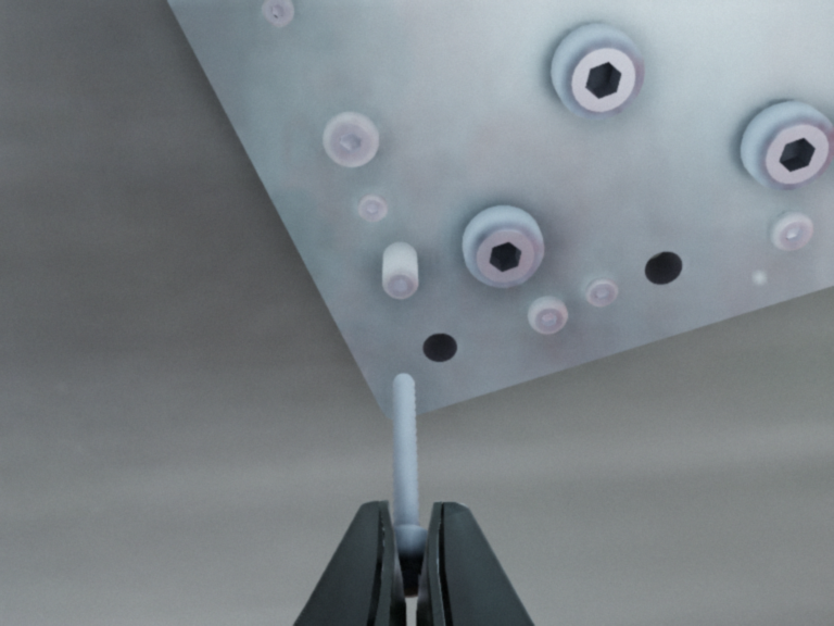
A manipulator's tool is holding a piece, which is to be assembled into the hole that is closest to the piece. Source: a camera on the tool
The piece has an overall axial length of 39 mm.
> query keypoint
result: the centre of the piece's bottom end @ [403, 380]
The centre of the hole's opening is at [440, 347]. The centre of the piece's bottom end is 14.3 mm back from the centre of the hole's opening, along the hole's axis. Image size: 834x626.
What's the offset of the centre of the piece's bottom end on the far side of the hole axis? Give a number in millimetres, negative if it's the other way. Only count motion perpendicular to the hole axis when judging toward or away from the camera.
-3.7

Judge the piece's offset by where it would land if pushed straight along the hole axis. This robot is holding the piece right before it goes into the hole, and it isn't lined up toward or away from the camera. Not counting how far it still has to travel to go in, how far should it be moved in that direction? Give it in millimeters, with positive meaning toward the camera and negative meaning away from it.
-3.7 mm
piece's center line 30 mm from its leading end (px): [406, 520]
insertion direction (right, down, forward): [-0.02, -0.52, 0.85]
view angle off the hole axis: 34 degrees
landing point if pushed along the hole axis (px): [402, 331]
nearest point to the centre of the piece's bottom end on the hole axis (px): [444, 397]
